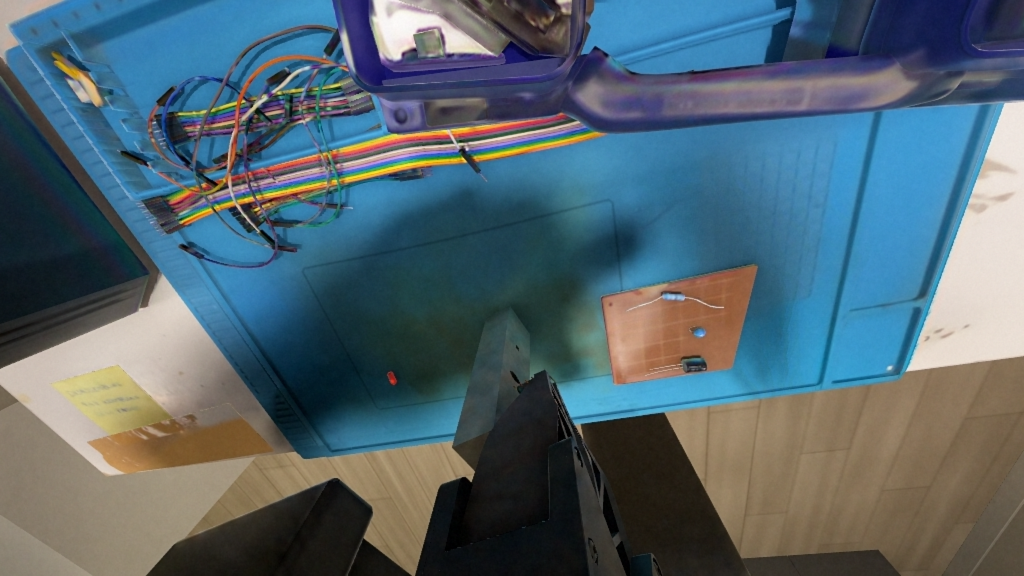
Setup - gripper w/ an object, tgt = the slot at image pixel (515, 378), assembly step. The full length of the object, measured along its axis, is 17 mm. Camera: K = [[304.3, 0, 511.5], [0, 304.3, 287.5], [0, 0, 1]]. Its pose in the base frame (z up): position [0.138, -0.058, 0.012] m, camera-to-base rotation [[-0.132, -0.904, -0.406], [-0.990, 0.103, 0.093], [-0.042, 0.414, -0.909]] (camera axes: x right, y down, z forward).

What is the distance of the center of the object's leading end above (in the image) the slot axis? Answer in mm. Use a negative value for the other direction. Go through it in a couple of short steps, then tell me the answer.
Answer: Leading end at (517, 392), slot at (515, 378)
Gap along the axis ≈ 0.8 mm
Pushed straight in, it lands at (516, 393)
Its miss has a component of 14.1 px toward the bottom of the picture
Scale that way ≈ 2.25 px/mm
Offset = 14.1 / 2.25 = 6.3 mm
So: -6.3
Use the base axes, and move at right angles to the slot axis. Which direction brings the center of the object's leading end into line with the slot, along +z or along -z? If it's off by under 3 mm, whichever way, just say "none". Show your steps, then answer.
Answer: Move toward the bottom of the picture ≈ -6.3 mm, along [-0.72, -0.34, 0.60]
Move to the far side ≈ 6.7 mm, along [-0.54, -0.25, -0.80]
z: -6.3 × 0.6 + 6.7 × -0.8 = -9.1 mm
So: -z
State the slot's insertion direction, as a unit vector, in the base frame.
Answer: [-0.42, 0.91, 0.00]
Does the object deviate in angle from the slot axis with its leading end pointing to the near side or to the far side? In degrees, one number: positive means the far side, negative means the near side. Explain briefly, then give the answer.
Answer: Leading end at (517, 392)
10 mm back along its center line: (537, 382)
If it were straight, that would be at (536, 383)
The difference has a component of 1.1 px to the far side
At about 0.72 px/mm, that's 1.1 / 0.72 = 1.5 mm
Its back end leans asin(1.5 / 10) = 9° that way, so its leading end points to the near side
So: -9
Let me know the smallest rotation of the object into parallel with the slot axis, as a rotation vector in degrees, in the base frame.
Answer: [-7, -3, 4]
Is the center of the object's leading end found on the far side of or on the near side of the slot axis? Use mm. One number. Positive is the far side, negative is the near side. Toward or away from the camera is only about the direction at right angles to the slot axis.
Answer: -6.7
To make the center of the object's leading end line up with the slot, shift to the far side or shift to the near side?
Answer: far side
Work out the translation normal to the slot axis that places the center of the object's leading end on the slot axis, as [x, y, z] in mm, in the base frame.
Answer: [0.9, 0.4, -9.1]
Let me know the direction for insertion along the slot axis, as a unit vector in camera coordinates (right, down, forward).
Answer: [-0.84, 0.48, 0.26]
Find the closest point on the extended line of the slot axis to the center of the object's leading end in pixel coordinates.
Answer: (516, 377)
